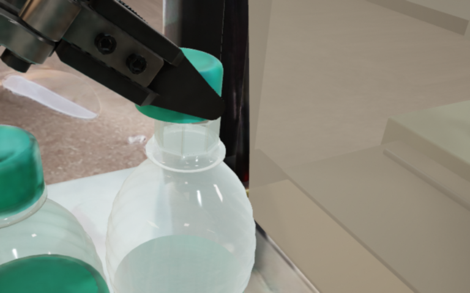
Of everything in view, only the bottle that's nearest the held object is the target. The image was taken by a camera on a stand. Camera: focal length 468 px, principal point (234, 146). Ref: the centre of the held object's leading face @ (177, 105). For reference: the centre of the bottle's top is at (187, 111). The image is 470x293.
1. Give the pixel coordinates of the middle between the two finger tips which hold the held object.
(204, 97)
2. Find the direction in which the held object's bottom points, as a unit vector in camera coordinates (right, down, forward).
[-0.12, 0.87, 0.48]
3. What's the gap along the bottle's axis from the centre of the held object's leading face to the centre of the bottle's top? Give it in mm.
5.5 mm
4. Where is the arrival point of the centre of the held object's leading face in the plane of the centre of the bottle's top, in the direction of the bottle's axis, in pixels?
(176, 118)
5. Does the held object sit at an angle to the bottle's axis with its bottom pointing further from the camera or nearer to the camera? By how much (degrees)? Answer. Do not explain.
nearer, 1°
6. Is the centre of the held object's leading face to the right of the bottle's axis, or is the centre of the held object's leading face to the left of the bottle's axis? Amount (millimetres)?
left, 3.9 mm
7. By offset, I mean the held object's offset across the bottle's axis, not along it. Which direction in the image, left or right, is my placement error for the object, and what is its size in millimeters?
Left, 3.9 mm
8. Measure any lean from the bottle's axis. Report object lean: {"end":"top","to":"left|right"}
{"end":"top","to":"right"}
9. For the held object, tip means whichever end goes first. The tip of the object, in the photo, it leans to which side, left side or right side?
left
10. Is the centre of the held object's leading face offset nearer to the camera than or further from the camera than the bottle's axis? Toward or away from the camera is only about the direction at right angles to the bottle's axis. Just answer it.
nearer
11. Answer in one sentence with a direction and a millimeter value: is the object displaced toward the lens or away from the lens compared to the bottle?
It is displaced 6.3 mm toward the lens.
